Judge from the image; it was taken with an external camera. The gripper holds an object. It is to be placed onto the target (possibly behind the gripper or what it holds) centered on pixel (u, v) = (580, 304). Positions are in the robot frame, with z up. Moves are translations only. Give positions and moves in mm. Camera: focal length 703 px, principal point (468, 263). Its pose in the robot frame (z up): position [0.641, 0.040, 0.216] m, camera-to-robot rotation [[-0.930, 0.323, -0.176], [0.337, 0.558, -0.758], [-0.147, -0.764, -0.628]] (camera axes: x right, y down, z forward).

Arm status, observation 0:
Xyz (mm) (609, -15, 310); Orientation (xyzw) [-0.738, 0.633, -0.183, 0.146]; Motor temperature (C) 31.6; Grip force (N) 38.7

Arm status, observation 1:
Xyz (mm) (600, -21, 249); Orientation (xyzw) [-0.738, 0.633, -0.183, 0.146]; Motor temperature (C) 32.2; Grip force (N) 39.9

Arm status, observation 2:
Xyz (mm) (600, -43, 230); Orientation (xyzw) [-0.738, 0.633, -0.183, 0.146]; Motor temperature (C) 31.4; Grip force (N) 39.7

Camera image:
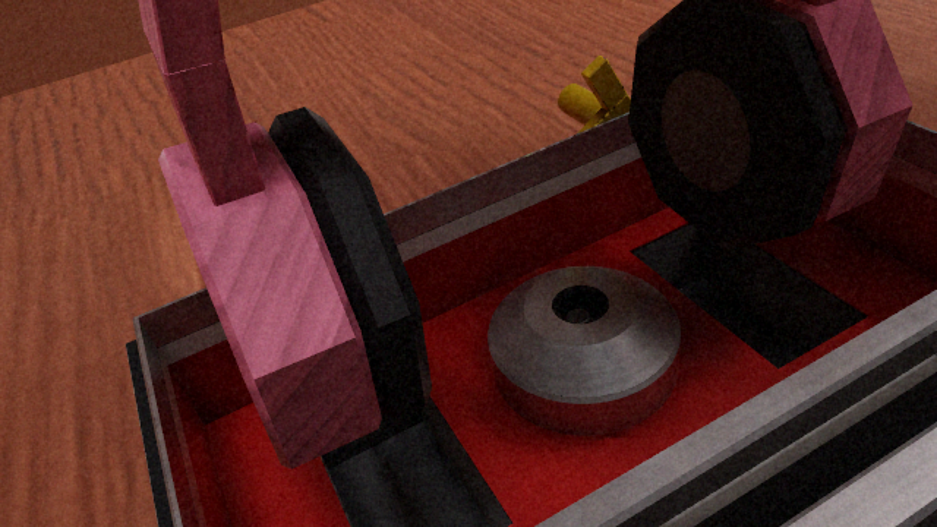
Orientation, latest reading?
[-0.738, 0.633, -0.183, 0.146]
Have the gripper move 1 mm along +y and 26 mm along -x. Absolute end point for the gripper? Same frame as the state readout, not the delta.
(574, -42, 230)
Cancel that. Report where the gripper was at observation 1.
(600, -21, 249)
